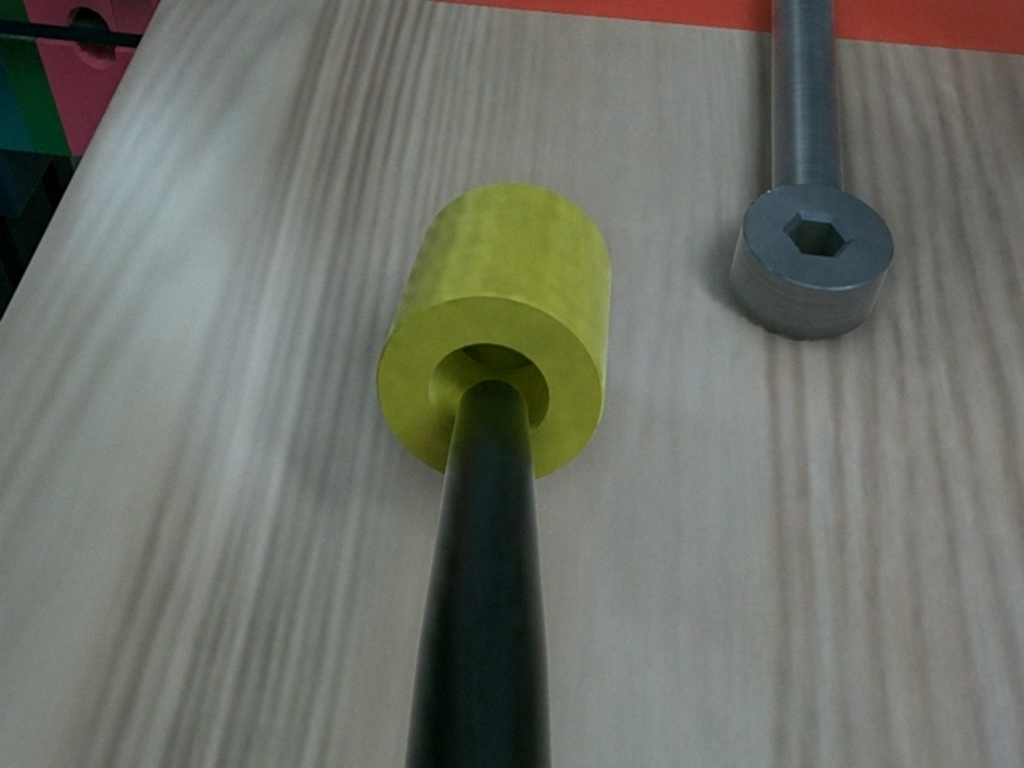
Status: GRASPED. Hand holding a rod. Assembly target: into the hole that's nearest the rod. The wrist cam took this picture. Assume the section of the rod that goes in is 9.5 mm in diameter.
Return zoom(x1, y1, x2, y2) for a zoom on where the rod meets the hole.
zoom(340, 270, 640, 570)
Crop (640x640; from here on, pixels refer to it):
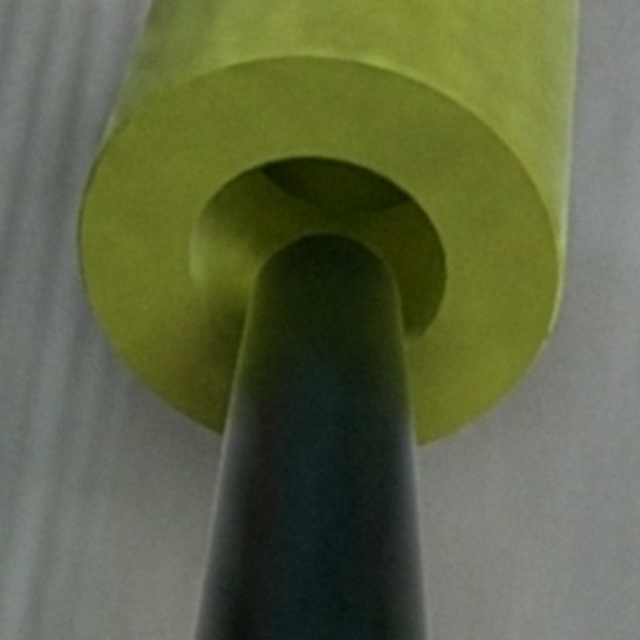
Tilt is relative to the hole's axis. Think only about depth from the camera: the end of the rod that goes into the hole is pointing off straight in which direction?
Away from the camera
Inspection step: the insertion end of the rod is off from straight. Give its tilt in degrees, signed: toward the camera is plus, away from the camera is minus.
-5°
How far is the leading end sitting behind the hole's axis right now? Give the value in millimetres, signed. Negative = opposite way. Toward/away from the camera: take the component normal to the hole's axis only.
0.5
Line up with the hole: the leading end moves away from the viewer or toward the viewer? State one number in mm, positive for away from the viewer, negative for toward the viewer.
-0.5
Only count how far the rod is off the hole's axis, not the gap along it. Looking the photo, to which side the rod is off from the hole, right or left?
Right
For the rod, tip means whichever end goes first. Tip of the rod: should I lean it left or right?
Right.
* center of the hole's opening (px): (317, 267)
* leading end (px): (326, 281)
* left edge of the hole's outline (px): (190, 241)
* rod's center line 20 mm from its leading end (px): (317, 485)
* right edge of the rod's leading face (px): (394, 292)
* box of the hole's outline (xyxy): [189, 156, 446, 373]
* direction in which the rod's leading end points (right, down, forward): [0.01, -0.48, 0.88]
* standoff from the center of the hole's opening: 0.4 mm
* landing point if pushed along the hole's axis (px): (326, 277)
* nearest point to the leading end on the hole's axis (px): (316, 271)
